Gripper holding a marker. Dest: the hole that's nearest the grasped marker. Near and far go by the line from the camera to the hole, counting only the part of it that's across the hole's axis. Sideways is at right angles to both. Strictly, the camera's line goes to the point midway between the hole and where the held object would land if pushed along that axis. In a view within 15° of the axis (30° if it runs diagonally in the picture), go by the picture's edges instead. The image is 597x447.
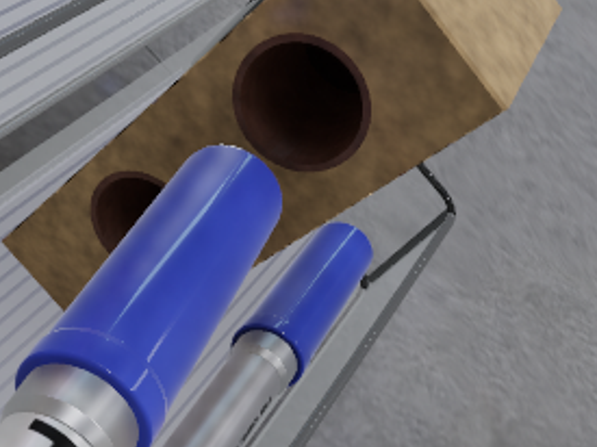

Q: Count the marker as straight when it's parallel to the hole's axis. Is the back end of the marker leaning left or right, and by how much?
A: Right, 4.2°

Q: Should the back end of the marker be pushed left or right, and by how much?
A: Left, 4.2°

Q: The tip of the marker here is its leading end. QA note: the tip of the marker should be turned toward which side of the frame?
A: Right

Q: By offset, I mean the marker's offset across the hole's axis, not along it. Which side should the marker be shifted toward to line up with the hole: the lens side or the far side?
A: the lens side

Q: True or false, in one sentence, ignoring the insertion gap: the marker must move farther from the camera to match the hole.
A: False, it must not move farther from the camera.
